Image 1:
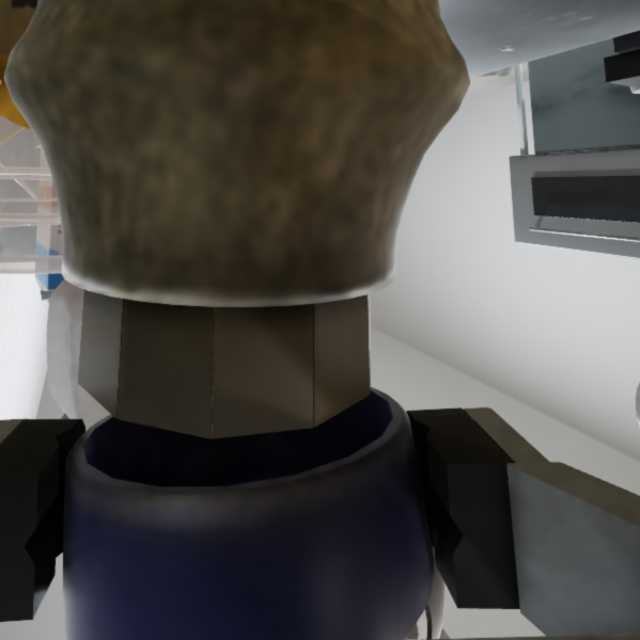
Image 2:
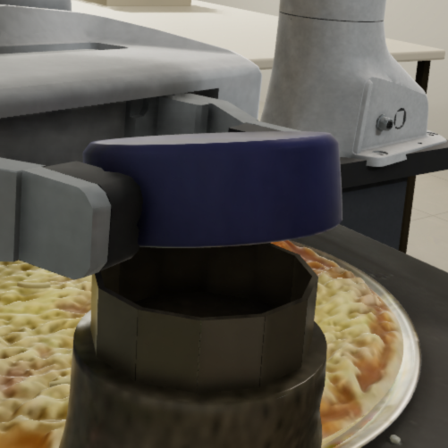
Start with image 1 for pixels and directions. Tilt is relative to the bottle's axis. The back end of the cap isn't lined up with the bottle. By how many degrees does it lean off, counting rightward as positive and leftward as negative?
+6°
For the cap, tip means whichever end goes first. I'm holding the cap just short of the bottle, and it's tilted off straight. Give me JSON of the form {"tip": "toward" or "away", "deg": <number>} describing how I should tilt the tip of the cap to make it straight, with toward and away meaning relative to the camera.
{"tip": "toward", "deg": 11}
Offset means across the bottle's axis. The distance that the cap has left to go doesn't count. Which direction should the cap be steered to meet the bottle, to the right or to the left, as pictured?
It should be steered to the left.
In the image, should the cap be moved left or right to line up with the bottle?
Left
